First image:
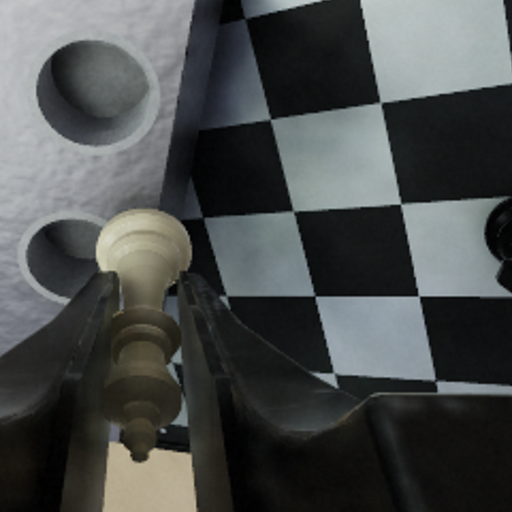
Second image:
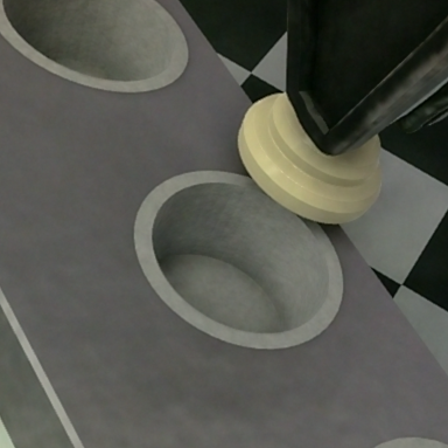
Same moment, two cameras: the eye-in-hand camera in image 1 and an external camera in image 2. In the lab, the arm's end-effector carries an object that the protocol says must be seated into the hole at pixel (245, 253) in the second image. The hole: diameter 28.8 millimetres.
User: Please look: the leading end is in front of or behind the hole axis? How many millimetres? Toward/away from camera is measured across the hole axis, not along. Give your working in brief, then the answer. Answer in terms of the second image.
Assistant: The second image: leading end at (306,165), hole at (245,253)
The first image: leading end at (144,246), hole at (75,260)
Let g be the gap along the axis, d the offset away from the second image's camera, and s the offset to the right in the second image
s ≈ 1.4 mm
In the second image it looks 18.3 mm out along the axis: 0.7 g + 0.72 d - 0.01 s = 18.3
In the first image it looks -7.7 mm out along the axis: 0.63 g - 0.51 d + 0.59 s = -7.7
Solving: g = 3.9 mm, d = 21.6 mm
So: behind, 21.6 mm

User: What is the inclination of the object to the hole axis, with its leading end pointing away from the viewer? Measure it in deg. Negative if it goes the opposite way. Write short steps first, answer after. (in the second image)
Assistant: If it were straight, the object would be seen about 53° from end-on
It's seen about 54° from end-on
Its rear end leans 54 - 53 = 1° away from the viewer, so its leading end points toward the viewer
So: -1

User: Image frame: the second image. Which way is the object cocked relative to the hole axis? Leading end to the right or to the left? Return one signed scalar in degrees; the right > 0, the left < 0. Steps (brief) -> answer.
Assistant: Leading end at (306,165)
10 mm back along its center line: (334,122)
If it were straight, that would be at (332,122)
The difference has a component of 1.9 px to the right
At about 6.26 px/mm, that's 1.9 / 6.26 = 0.3 mm
Its rear end leans asin(0.3 / 10) = 2° that way, so its leading end points to the left
So: -2

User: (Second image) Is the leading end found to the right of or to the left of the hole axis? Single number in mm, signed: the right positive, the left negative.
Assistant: 1.4

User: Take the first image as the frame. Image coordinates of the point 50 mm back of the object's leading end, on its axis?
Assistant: (140,403)

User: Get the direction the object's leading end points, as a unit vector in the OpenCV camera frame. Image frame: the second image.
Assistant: [-0.46, 0.53, 0.71]

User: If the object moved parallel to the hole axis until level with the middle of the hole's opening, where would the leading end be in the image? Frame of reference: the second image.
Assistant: (297,181)

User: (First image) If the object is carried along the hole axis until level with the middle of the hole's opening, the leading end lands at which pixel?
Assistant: (144,238)

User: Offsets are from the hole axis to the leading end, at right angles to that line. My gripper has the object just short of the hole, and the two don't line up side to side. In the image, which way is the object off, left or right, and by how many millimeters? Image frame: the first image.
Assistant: Right, 18.5 mm

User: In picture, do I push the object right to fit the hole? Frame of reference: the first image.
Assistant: No
